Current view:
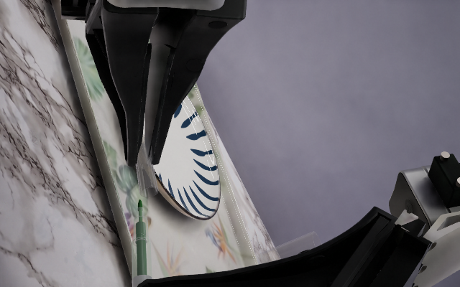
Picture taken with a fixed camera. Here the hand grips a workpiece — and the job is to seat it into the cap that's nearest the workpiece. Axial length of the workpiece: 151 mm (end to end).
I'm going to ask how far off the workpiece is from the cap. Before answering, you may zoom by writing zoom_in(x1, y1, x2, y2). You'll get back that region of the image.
zoom_in(90, 170, 190, 270)
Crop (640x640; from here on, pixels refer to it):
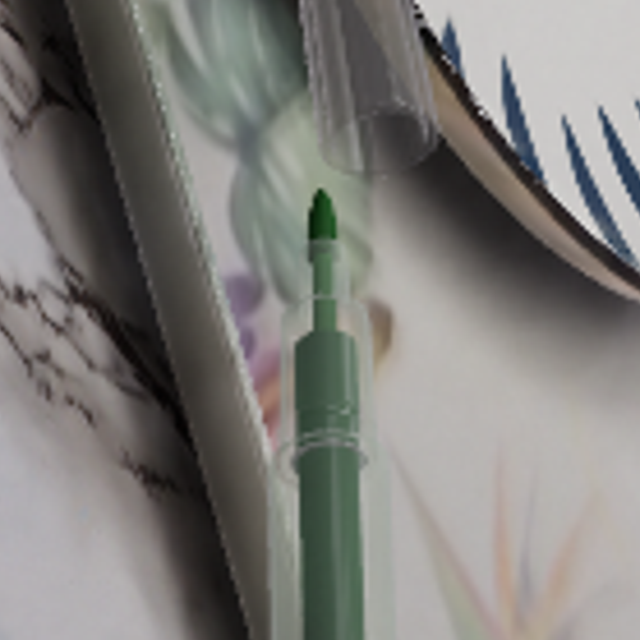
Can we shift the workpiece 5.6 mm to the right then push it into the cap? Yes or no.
No. Swing the workpiece's rear end 6 degrees to the right, pivoting on its leading end. Then make that move, and push it straight in.
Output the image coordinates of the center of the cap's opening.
(380, 142)
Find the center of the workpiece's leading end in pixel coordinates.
(321, 189)
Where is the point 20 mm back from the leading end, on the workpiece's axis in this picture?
(326, 387)
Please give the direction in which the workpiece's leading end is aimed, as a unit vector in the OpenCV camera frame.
[-0.14, -0.75, 0.65]
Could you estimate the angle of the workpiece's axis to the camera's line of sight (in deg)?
55 degrees
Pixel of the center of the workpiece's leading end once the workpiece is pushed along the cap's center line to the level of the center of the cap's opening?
(316, 155)
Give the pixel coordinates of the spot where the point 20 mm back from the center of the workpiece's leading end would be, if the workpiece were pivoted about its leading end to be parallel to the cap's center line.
(351, 386)
